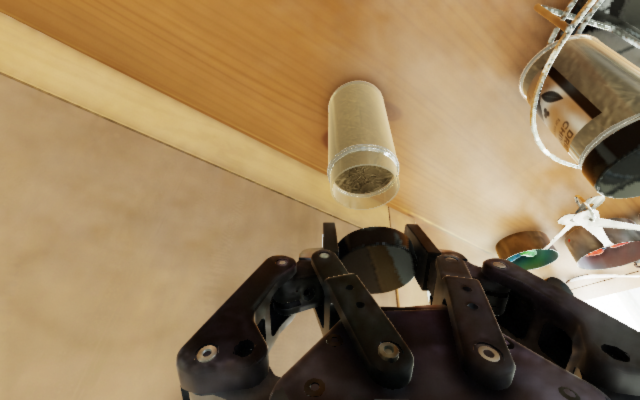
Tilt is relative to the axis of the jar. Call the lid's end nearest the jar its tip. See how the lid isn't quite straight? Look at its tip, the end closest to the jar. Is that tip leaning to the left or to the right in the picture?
Left
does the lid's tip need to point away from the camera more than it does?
no
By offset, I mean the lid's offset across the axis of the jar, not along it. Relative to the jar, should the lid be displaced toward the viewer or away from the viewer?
Toward the viewer
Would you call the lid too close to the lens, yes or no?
No
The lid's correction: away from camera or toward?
Toward the camera.
